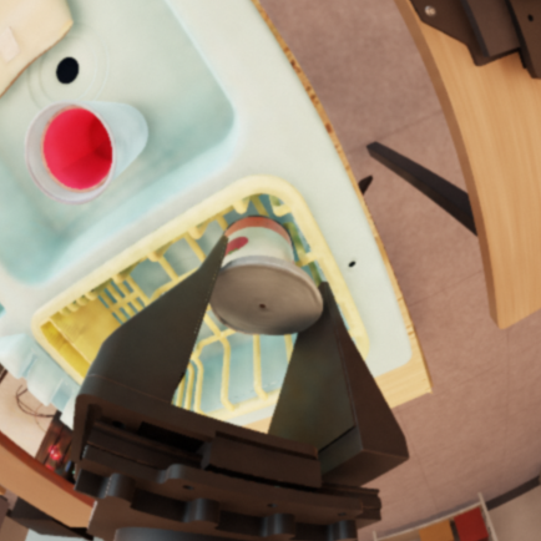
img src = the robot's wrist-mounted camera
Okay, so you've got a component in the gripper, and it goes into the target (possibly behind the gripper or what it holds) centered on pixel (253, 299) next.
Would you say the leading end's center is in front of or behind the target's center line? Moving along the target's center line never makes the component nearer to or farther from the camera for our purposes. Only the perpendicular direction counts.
In front
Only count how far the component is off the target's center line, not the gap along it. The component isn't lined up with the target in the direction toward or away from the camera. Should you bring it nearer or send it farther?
Farther
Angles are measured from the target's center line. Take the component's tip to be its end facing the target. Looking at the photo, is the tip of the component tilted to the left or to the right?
To the right.
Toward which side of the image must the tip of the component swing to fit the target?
Left
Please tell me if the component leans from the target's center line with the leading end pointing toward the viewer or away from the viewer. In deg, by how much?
Toward, 20°
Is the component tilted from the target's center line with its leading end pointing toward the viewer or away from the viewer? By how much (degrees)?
Toward, 20°
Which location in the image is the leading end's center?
[266, 290]
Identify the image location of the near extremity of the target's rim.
[253, 261]
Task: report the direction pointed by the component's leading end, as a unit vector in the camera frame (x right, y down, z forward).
[0.17, -0.76, 0.62]
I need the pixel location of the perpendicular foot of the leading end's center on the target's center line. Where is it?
[253, 329]
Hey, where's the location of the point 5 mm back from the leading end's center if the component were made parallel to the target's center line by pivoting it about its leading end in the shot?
[266, 297]
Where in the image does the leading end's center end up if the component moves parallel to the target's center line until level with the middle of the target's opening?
[265, 263]
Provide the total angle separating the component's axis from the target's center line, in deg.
22°
